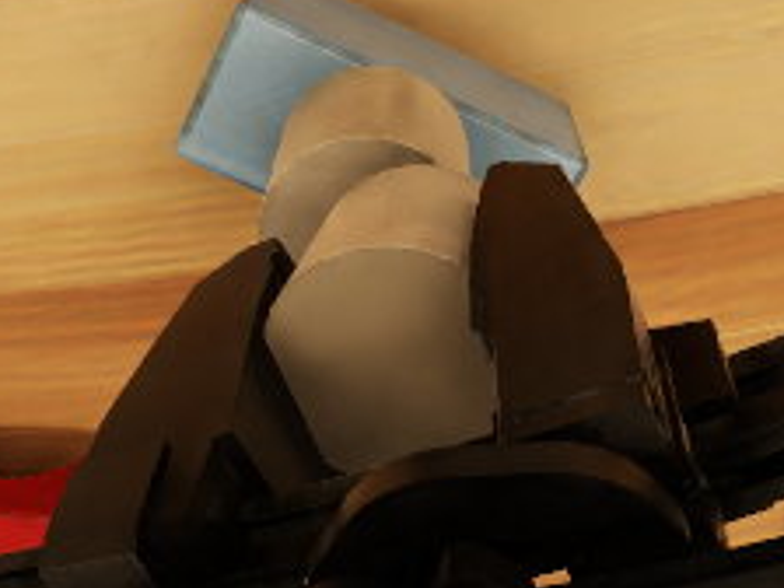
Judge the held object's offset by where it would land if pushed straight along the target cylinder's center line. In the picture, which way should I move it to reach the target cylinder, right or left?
left
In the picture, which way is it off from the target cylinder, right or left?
right
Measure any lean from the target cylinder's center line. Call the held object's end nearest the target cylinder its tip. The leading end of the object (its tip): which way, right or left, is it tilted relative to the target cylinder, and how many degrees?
Right, 7°
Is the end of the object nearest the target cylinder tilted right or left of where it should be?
right
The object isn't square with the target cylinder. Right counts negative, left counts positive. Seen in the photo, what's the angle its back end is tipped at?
7°
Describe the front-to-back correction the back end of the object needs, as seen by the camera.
Leaning away from the camera
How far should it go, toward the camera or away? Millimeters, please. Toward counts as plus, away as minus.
+1.4 mm
